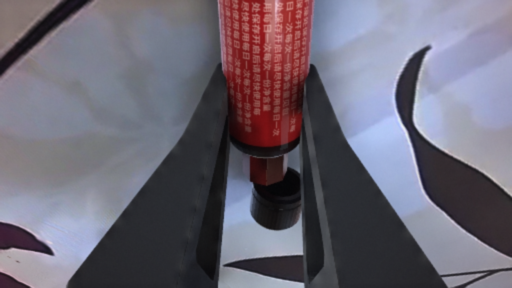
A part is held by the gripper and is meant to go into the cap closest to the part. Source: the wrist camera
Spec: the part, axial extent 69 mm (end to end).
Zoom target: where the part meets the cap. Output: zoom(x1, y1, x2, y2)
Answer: zoom(140, 50, 350, 260)
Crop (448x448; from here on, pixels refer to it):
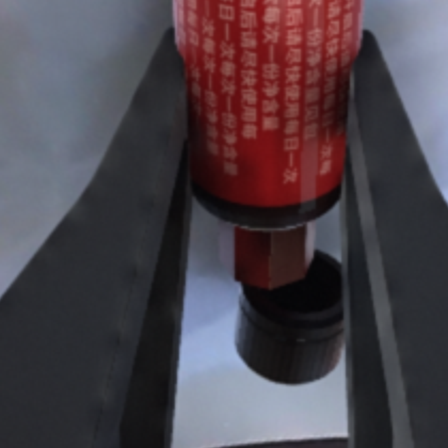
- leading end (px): (266, 256)
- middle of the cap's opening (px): (300, 281)
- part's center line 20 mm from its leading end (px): (267, 156)
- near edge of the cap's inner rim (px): (295, 312)
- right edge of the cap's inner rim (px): (344, 289)
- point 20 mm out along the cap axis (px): (319, 188)
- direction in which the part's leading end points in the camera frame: [0.01, 0.79, 0.62]
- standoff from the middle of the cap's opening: 6.3 mm
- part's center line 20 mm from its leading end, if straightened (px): (283, 158)
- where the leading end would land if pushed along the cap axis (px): (261, 284)
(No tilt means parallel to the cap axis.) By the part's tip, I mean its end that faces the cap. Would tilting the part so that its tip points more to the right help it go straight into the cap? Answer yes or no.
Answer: no
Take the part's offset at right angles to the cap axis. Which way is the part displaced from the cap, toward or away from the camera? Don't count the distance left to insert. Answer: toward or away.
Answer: toward
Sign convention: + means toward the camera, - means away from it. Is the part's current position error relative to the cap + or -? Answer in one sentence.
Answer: The error is +.
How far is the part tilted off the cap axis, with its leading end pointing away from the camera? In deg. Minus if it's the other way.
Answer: 0
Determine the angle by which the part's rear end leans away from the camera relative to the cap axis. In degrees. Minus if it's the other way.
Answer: 0
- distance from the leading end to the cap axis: 6.7 mm
